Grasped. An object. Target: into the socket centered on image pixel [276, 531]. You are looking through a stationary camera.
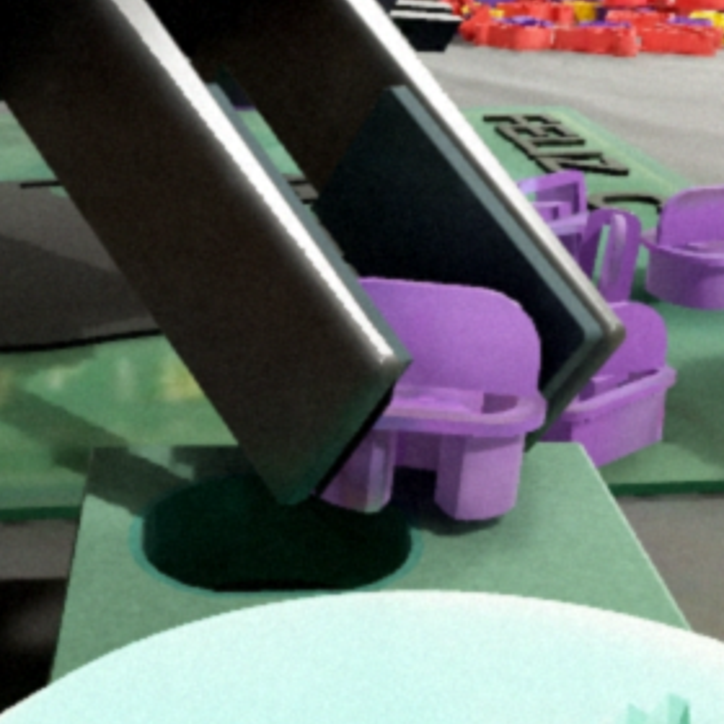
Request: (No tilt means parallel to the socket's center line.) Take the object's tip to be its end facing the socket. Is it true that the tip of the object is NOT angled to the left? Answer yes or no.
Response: no
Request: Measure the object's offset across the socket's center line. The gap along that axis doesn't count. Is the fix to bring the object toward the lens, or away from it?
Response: Toward the lens, 10 mm.
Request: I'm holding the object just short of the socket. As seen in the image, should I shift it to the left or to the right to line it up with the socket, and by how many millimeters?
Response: To the left, 14 mm
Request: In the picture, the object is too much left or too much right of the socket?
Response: Too much right
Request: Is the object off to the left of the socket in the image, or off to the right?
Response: It's off to the right.
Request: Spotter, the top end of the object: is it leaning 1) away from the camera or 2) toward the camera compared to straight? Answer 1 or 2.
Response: 1
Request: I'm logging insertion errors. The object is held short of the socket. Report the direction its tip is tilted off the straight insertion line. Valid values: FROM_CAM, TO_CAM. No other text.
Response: TO_CAM
